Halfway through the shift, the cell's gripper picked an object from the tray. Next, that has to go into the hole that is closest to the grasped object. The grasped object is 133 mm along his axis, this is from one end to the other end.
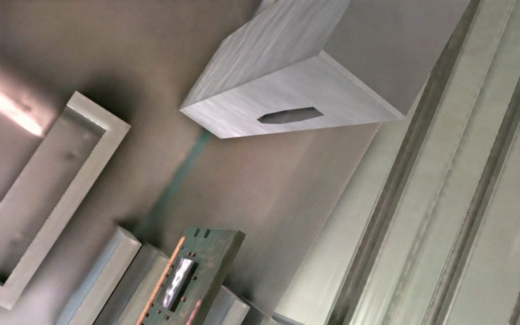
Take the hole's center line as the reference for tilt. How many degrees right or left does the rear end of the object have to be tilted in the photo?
4° left.

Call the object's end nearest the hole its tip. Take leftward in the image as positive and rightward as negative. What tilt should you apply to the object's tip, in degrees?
-4°

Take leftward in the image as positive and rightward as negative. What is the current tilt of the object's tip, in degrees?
4°

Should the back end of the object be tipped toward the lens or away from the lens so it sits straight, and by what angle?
Away from the lens, 6°

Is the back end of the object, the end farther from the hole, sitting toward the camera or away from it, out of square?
Toward the camera

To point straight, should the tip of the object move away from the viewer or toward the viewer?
toward

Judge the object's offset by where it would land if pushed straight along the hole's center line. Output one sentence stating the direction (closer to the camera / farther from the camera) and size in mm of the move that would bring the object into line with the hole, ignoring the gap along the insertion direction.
Move it 4.2 mm farther from the camera.

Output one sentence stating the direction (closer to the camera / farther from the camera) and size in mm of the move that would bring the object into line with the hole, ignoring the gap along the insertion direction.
Move it 4.2 mm farther from the camera.

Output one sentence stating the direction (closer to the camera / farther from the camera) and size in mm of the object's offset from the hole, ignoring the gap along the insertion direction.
The object is 4.2 mm closer to the camera.
